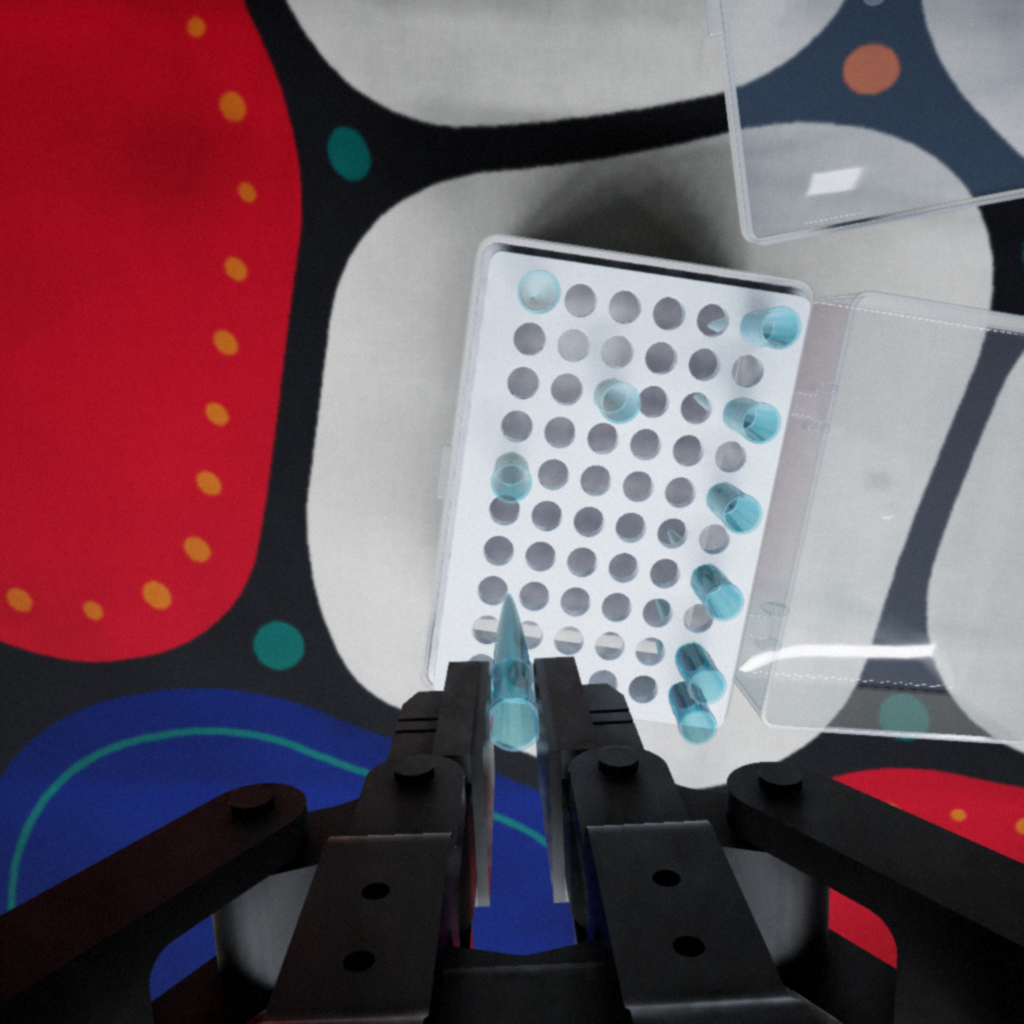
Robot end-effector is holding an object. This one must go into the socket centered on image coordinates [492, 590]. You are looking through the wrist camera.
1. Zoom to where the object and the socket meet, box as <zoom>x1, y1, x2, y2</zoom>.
<zoom>460, 520, 610, 670</zoom>
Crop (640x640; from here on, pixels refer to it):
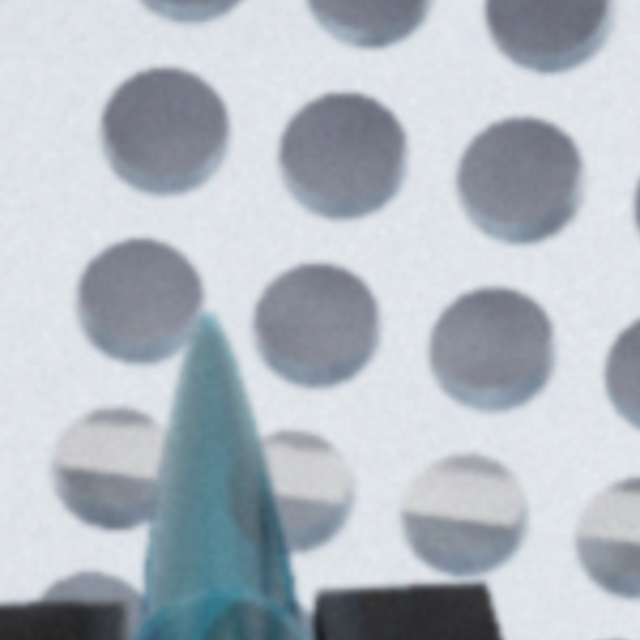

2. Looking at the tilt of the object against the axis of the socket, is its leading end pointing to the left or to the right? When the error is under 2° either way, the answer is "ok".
ok

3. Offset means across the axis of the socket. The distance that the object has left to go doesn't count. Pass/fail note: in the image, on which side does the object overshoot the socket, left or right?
Right

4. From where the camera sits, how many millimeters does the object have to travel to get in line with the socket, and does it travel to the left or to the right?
3.8 mm, to the left

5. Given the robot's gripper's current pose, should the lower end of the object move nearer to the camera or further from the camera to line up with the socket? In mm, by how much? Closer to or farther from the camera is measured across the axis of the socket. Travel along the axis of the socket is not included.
Further, 4.0 mm

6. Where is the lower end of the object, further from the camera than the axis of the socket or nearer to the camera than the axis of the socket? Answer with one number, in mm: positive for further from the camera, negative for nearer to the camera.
-4.0

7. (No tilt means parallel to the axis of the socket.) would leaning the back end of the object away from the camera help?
yes

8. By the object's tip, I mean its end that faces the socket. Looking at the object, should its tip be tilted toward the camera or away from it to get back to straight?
toward
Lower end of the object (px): (207, 325)
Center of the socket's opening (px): (140, 301)
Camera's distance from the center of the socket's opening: 23.3 cm
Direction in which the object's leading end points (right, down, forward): [-0.02, -0.19, 0.98]
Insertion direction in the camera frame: [-0.01, -0.22, 0.98]
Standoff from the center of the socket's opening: 16.7 mm
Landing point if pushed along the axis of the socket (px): (205, 237)
